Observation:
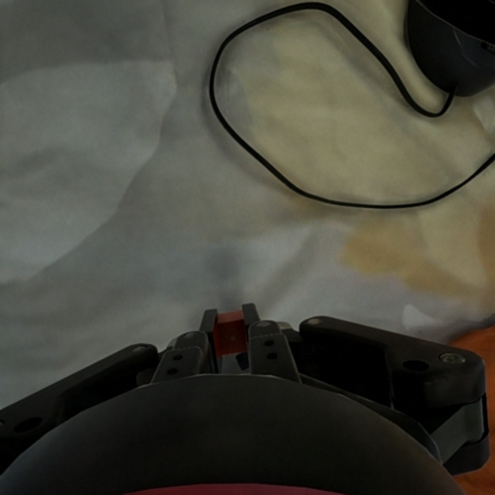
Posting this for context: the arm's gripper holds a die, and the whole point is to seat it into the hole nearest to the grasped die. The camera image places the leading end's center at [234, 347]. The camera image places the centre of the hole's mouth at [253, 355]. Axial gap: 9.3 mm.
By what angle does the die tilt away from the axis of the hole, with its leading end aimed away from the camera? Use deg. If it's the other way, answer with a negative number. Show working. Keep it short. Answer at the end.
If it were straight, the die would be seen about 65° from end-on
It's seen about 67° from end-on
Its back end leans 67 - 65 = 2° further from the camera, so its leading end points nearer to the camera
So: -2
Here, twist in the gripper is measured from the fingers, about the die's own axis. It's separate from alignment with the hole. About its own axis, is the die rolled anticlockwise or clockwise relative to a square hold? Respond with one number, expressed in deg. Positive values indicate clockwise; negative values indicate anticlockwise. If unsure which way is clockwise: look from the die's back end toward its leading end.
-5
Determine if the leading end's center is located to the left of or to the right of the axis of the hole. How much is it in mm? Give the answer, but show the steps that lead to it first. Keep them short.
Leading end at [234, 347], hole at [253, 355]
Gap along the axis ≈ 9.3 mm
Pushed straight in, it lands at [241, 363]
Its miss has a component of 14.7 px to the left
Scale that way ≈ 2.0 px/mm
Offset = 14.7 / 2.0 = 7.4 mm
So: 7.4 mm left
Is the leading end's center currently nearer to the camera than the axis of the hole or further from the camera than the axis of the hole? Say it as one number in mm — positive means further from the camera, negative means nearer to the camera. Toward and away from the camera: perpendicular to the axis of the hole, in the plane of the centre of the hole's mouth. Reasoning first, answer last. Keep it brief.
Leading end at [234, 347], hole at [253, 355]
Gap along the axis ≈ 9.3 mm
Pushed straight in, it lands at [241, 363]
Its miss has a component of 1.7 px nearer to the camera
Scale that way ≈ 0.95 px/mm
Offset = 1.7 / 0.95 = 1.8 mm
So: -1.8
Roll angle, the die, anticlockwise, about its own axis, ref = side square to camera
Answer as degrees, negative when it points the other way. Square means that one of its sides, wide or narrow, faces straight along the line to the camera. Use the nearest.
1
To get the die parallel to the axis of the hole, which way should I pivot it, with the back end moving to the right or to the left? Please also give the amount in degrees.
15° left
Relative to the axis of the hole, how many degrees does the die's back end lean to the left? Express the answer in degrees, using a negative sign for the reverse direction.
-15
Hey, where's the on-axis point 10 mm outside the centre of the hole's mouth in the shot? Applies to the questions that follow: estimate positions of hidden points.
[246, 338]
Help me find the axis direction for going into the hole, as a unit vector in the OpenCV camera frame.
[0.39, 0.90, 0.19]
